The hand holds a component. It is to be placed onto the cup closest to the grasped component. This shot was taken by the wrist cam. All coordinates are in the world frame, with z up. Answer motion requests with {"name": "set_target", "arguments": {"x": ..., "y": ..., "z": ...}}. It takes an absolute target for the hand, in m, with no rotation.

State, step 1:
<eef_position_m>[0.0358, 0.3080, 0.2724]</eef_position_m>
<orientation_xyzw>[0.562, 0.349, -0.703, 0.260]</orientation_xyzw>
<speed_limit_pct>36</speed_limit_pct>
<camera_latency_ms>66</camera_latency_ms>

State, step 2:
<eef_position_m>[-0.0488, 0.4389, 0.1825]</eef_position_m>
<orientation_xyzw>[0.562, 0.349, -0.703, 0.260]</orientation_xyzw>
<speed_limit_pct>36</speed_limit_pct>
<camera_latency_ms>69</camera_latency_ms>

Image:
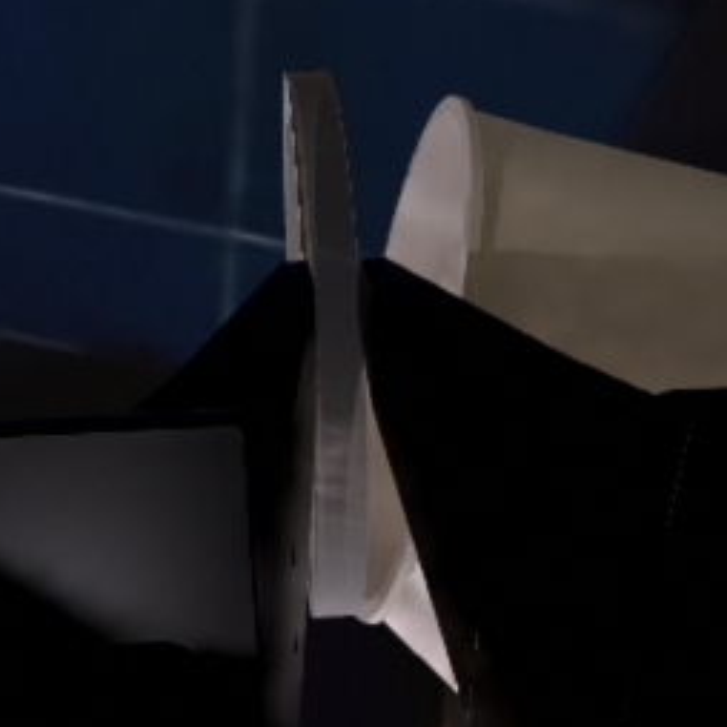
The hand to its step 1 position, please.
{"name": "set_target", "arguments": {"x": 0.0358, "y": 0.3080, "z": 0.2724}}
